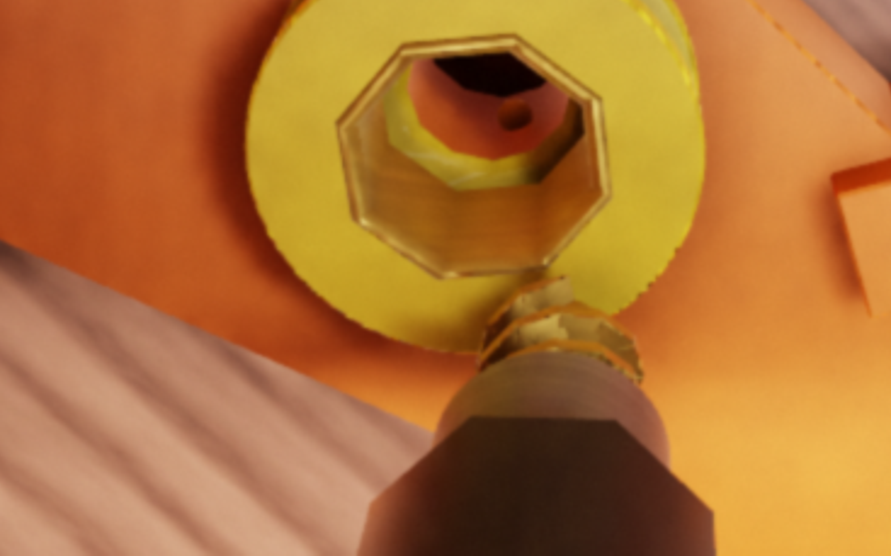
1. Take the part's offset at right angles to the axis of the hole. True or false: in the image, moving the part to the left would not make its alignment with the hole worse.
True
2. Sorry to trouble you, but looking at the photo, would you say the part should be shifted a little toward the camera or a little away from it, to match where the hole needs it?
toward
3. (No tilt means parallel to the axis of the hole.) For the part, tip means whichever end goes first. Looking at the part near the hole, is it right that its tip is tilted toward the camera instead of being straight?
No
